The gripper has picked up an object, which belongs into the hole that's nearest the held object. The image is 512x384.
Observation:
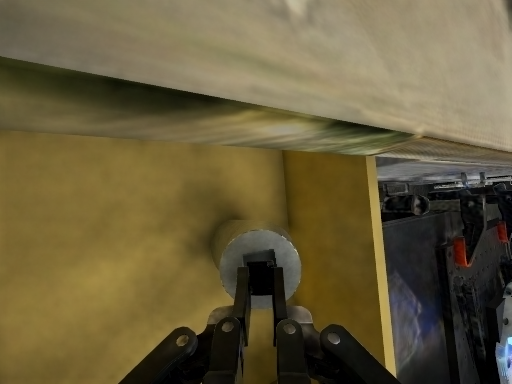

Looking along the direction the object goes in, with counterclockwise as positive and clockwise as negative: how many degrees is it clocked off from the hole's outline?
-9°

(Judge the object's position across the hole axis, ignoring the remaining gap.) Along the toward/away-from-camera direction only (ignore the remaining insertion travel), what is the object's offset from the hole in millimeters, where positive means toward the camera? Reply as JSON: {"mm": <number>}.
{"mm": -1.9}

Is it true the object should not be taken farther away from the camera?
Yes
